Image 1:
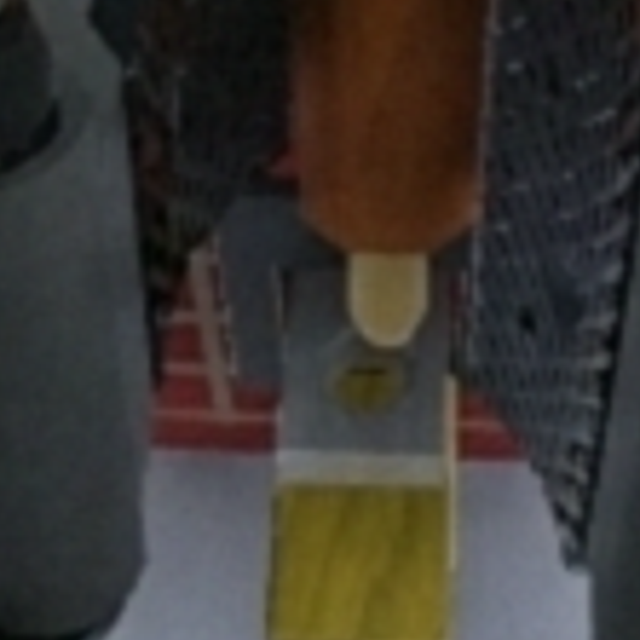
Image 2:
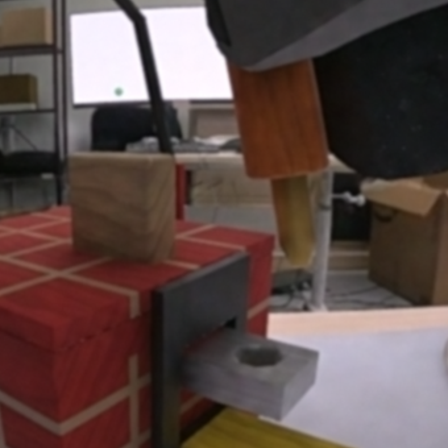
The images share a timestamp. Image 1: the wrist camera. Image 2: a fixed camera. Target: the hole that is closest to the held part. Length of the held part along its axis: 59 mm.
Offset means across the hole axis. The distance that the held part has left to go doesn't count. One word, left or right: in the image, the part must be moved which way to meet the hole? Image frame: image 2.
left
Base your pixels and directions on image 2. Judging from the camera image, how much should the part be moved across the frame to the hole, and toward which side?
6.1 mm toward the left
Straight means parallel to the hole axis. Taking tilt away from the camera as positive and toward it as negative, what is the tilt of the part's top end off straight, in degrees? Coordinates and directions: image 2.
+4.1°
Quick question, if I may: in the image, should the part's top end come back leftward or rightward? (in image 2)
It should come back 10.5° rightward.
